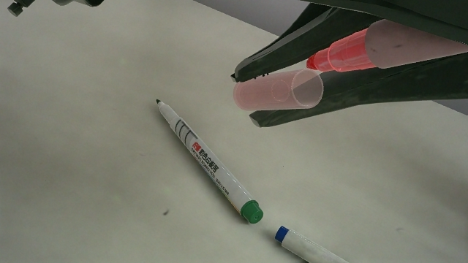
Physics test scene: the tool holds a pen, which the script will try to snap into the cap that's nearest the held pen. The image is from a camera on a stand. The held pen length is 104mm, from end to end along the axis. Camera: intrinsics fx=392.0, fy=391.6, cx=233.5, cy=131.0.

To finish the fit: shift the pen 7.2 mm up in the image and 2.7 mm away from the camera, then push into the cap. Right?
Not yet. That move goes the wrong way. Tilt the pen's tail end 4° down in the image and 5° toward the camera, pivoting on its leading end. Move the pen 7.2 mm down in the image and 2.7 mm away from the camera. Then slide it straight in.

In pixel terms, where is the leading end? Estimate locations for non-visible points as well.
(307, 64)

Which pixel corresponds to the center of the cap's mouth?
(307, 88)

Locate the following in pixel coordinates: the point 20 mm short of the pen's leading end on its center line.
(359, 49)

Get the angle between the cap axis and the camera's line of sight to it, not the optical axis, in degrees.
36°

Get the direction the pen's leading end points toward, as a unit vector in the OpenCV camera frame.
[-0.50, 0.04, 0.87]

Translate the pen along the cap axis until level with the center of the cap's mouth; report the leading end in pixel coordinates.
(297, 66)

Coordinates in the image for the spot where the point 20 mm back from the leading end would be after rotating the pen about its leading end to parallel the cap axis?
(355, 55)

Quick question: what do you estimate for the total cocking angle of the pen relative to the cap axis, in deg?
6°
